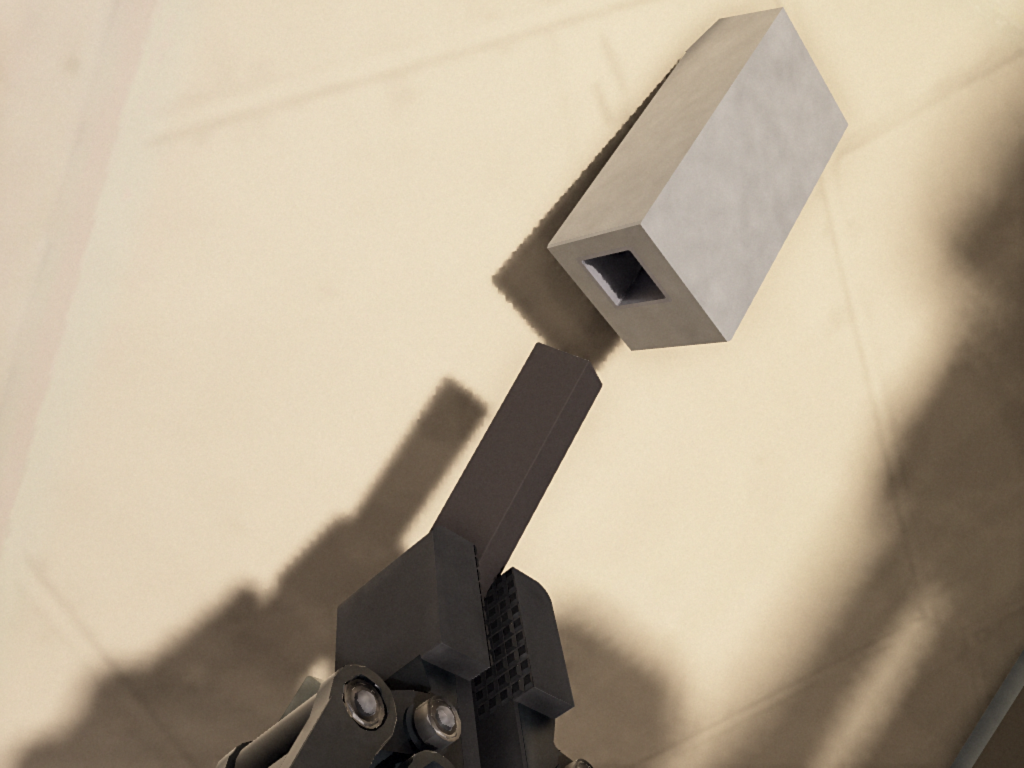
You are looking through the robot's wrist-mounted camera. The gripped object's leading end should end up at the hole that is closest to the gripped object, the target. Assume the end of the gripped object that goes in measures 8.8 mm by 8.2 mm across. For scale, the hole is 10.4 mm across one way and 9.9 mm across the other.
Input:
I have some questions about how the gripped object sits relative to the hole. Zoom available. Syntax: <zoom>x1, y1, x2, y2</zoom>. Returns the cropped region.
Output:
<zoom>390, 200, 840, 650</zoom>
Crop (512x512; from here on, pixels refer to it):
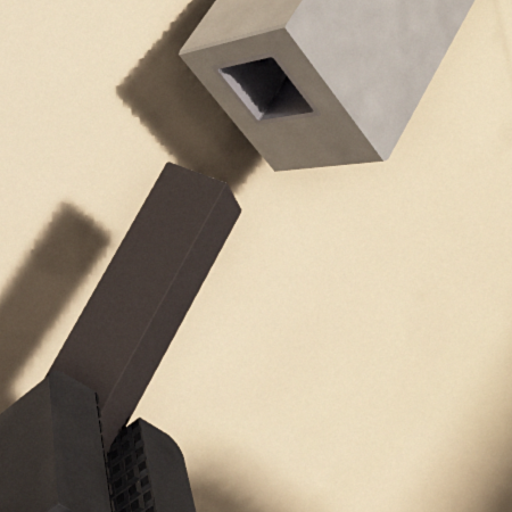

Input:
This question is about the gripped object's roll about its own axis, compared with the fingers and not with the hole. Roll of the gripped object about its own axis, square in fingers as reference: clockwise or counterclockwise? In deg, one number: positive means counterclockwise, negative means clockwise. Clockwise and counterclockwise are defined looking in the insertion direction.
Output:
-27

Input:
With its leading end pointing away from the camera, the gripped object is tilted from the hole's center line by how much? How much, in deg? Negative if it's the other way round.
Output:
-11

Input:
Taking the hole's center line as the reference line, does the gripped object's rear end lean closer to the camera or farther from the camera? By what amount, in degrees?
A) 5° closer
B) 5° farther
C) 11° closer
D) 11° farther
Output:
D

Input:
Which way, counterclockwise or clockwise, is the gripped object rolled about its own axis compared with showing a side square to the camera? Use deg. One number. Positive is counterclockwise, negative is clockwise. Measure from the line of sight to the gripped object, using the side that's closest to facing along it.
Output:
28

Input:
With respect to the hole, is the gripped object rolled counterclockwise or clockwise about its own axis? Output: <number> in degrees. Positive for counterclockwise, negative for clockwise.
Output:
-29
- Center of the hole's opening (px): [265, 90]
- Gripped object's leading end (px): [205, 185]
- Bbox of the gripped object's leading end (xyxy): [166, 159, 243, 210]
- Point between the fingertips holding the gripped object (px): [63, 443]
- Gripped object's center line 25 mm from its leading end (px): [106, 361]
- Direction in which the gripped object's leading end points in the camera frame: [0.49, -0.84, 0.24]
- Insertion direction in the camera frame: [0.51, -0.75, 0.42]
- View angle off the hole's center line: 55°
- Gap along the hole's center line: 17 mm
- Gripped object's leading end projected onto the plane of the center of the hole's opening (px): [266, 90]
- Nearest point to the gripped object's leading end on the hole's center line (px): [203, 184]
